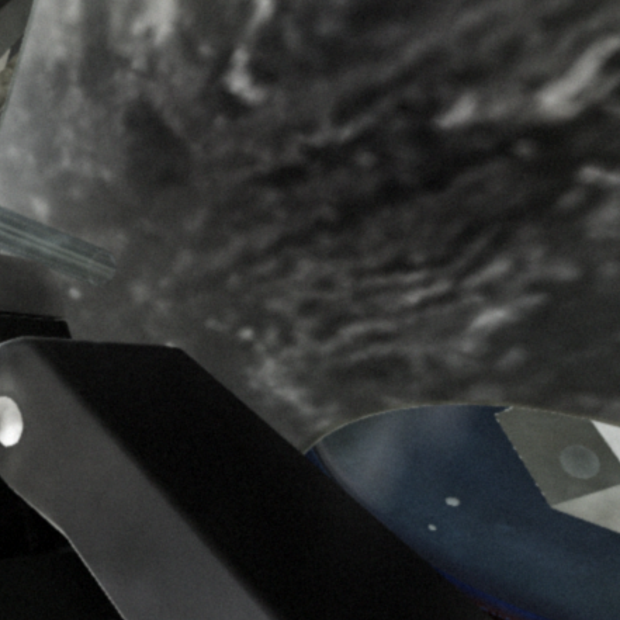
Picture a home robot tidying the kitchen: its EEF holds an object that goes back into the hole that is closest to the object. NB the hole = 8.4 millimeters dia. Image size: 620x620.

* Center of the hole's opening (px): (579, 461)
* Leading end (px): (102, 268)
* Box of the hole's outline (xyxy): [560, 445, 599, 478]
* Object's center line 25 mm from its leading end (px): (5, 230)
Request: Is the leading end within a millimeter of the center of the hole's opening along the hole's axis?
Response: No
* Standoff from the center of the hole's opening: 166.0 mm
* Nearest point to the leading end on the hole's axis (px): (104, 265)
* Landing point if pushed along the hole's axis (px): (577, 464)
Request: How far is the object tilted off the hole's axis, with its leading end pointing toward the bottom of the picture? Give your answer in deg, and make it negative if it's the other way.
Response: -0.3
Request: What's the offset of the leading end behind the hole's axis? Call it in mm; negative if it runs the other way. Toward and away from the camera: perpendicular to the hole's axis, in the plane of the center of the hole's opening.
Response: 0.2
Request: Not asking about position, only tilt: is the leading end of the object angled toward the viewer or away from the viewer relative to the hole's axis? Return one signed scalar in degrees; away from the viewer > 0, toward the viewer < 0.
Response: 7.1
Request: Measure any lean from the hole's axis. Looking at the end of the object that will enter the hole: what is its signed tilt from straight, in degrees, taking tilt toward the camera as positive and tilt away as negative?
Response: -7.1°
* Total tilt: 7.1 degrees
